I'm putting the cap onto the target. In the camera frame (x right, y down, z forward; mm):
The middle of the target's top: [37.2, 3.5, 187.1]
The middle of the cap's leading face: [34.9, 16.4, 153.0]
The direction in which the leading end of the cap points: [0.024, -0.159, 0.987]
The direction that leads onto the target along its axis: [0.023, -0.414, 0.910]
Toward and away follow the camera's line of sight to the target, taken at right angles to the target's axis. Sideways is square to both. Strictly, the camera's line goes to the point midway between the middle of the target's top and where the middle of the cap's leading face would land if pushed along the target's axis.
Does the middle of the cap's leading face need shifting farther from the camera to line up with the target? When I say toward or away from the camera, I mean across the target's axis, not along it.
yes

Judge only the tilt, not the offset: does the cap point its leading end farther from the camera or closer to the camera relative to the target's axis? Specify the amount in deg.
14.2° farther

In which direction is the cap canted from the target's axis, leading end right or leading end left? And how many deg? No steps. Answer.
5.7° left
